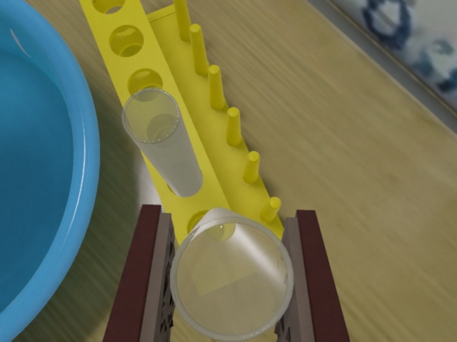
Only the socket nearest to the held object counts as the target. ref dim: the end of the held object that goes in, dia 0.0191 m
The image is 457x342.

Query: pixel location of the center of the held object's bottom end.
(219, 224)

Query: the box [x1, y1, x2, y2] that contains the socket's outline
[186, 209, 224, 247]

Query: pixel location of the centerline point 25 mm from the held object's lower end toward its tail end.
(220, 226)

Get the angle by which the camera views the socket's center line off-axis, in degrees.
5.6

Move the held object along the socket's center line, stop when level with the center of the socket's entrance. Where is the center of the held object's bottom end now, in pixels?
(219, 224)

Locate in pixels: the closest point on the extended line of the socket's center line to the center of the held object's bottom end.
(205, 228)

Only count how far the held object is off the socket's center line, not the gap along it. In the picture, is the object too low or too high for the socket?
It's too high in the picture.

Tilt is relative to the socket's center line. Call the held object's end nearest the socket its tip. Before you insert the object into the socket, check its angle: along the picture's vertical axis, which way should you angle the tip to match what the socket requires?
Down

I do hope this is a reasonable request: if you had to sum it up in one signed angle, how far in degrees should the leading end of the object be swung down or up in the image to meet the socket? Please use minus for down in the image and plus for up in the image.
-7.6°

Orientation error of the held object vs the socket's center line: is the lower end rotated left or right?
left
